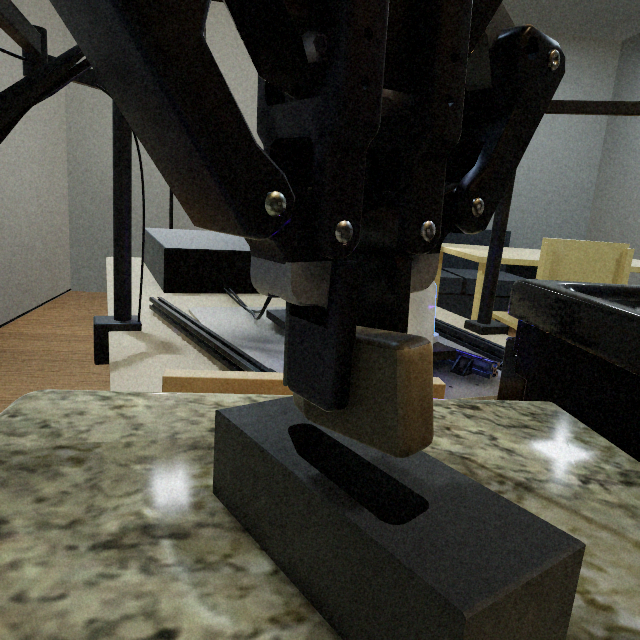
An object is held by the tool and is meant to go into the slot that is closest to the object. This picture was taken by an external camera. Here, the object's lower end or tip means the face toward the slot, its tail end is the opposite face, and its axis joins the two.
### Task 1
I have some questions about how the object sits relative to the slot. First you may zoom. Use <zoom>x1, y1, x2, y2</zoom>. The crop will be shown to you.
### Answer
<zoom>250, 300, 520, 570</zoom>
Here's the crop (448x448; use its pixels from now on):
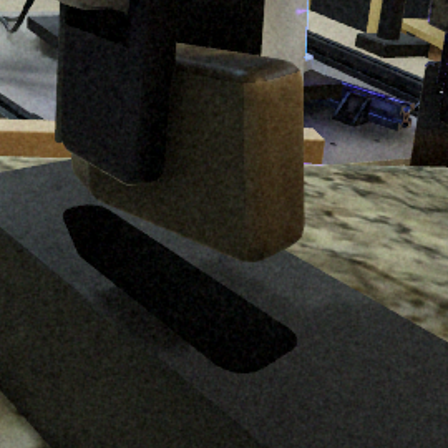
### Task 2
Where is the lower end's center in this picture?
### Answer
(162, 212)
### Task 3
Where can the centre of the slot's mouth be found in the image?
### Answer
(153, 274)
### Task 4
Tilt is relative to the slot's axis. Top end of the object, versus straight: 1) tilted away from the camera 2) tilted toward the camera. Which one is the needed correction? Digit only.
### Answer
2
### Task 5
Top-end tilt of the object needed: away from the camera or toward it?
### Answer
The top end needs tilting 6° toward the camera.
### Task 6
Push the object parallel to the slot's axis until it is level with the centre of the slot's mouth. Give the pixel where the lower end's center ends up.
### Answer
(156, 273)
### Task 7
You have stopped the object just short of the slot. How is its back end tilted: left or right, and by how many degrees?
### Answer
Left, 7°
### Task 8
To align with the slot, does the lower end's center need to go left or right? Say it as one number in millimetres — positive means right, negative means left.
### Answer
-1
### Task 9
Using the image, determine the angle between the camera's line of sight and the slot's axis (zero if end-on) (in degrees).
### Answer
62°
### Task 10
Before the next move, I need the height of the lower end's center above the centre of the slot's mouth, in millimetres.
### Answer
11 mm
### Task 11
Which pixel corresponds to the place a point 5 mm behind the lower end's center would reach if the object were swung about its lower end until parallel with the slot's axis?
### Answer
(165, 183)
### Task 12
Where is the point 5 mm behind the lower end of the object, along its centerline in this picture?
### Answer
(161, 182)
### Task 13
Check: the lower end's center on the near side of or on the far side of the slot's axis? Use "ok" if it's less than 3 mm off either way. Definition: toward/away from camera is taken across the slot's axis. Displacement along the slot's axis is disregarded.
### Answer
ok
